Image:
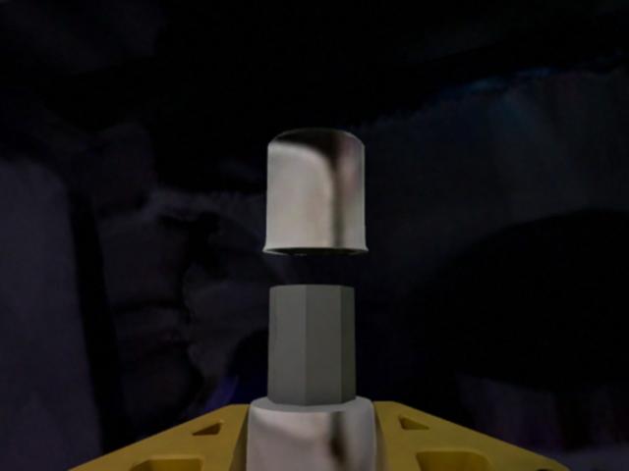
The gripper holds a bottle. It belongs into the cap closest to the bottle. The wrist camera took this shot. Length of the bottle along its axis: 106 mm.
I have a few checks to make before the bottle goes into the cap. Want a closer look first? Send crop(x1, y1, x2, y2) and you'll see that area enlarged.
crop(60, 121, 410, 471)
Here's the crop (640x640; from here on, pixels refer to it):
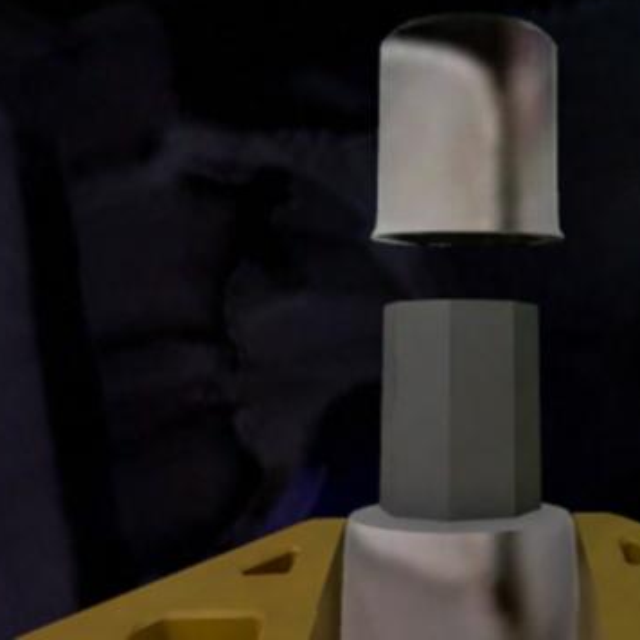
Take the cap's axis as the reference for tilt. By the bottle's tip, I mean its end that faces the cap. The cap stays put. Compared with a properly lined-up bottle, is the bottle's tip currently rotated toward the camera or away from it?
The tip is rotated 5° away from the camera.
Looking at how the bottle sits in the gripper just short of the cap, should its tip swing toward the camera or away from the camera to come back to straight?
Its tip should swing 5° toward the camera.
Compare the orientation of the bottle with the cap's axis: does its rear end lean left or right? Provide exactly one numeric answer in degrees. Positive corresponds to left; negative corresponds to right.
-1
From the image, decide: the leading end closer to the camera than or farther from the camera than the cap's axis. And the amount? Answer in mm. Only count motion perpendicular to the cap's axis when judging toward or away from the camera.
Can't tell exactly from this view: somewhere between 9.0 mm closer and 3.0 mm farther. A closer look or another angle would help.
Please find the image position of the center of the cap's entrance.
(467, 239)
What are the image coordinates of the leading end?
(460, 304)
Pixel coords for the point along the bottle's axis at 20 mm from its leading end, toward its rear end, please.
(461, 490)
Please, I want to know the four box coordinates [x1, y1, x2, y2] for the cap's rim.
[391, 232, 543, 244]
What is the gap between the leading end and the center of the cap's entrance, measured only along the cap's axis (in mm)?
8.0
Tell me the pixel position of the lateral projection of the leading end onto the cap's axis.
(467, 304)
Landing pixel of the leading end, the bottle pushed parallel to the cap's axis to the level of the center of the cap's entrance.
(460, 234)
